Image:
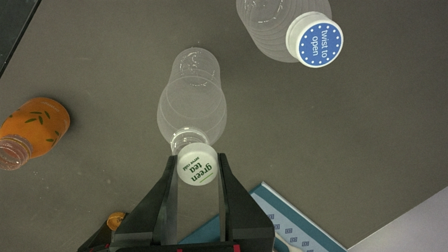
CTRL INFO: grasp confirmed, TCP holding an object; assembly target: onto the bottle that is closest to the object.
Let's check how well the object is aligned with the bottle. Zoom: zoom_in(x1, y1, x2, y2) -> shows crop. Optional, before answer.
zoom_in(150, 80, 250, 180)
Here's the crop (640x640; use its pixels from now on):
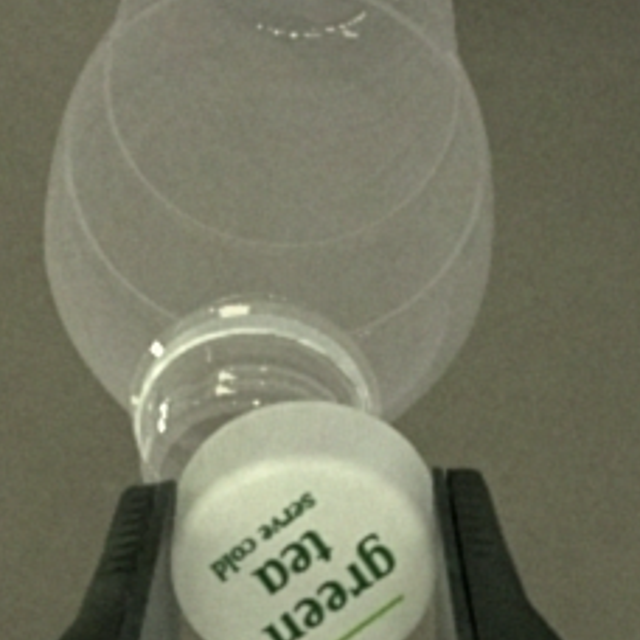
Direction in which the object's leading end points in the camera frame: [-0.07, -0.43, 0.90]
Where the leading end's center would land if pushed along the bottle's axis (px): x=308, y=469
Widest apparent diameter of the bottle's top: 204 px
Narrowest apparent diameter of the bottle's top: 163 px
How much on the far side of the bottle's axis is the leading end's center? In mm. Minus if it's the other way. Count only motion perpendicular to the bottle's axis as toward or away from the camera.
-3.0
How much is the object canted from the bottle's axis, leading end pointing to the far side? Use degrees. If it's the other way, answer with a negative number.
5
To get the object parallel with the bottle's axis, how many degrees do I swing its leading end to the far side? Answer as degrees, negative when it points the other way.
-5
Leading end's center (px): x=306, y=513
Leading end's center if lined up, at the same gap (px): x=245, y=531
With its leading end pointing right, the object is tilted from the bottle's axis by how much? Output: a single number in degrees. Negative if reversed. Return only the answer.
0
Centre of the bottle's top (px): x=249, y=486
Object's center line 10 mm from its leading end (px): x=305, y=562
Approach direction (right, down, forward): [-0.06, -0.51, 0.86]
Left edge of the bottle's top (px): x=144, y=481
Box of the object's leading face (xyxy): [175, 399, 436, 620]
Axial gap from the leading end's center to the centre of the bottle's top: 8.8 mm
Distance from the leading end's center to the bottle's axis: 7.7 mm
